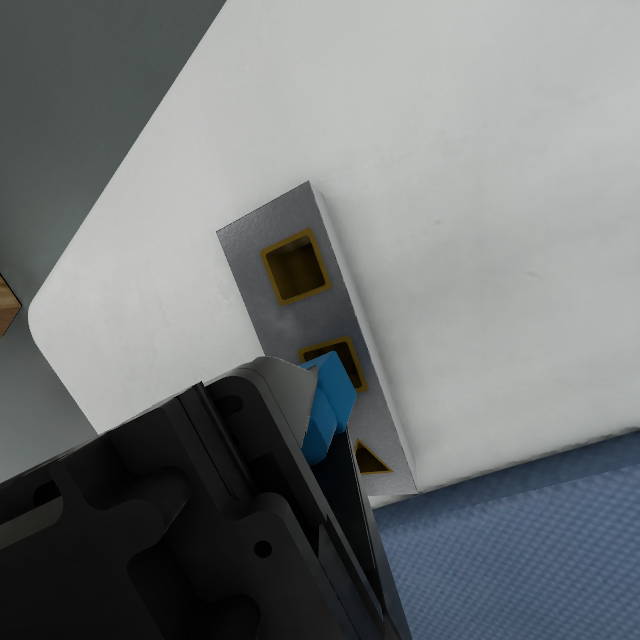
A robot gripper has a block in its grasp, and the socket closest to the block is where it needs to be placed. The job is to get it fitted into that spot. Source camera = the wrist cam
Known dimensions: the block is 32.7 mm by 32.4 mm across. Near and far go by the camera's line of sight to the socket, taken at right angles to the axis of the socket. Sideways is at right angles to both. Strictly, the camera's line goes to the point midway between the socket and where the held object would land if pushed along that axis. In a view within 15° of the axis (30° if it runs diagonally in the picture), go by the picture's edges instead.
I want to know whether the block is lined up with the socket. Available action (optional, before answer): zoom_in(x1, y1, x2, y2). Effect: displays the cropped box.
zoom_in(260, 290, 380, 410)
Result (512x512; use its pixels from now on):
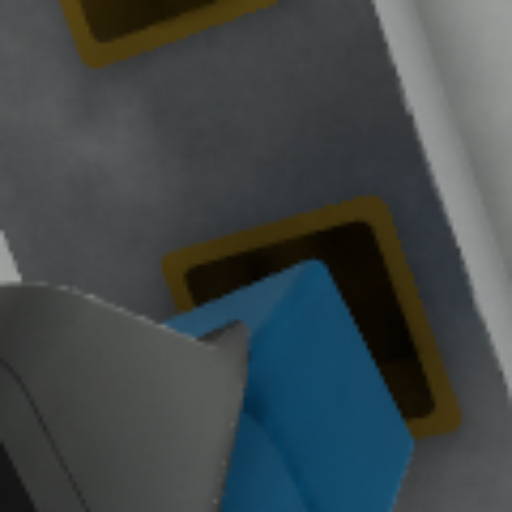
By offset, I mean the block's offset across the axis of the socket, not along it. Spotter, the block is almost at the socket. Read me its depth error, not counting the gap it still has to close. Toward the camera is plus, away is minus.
-2 mm
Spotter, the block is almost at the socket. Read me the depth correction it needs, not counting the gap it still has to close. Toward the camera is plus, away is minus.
+2 mm
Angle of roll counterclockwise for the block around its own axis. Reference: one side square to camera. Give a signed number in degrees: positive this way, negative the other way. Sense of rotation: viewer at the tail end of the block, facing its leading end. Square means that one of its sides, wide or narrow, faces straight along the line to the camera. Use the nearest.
-32
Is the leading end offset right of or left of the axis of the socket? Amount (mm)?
0 mm
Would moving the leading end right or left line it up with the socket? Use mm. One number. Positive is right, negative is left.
0
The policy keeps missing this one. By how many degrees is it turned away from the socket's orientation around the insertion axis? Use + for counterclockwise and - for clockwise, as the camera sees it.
7°
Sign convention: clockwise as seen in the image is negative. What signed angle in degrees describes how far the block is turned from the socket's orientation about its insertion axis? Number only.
7
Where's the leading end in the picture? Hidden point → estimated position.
(276, 388)
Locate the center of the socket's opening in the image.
(307, 340)
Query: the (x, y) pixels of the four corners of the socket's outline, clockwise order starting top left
(180, 269), (368, 216), (439, 413), (250, 452)
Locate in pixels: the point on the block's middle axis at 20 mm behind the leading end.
(236, 451)
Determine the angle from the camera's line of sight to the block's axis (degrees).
29°
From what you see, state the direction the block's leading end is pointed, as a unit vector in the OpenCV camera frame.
[0.29, -0.19, 0.94]
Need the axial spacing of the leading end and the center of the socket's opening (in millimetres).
14 mm
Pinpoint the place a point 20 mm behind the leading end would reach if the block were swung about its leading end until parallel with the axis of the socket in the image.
(236, 454)
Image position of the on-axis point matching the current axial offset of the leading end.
(284, 376)
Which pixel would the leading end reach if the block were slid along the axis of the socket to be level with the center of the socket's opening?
(299, 351)
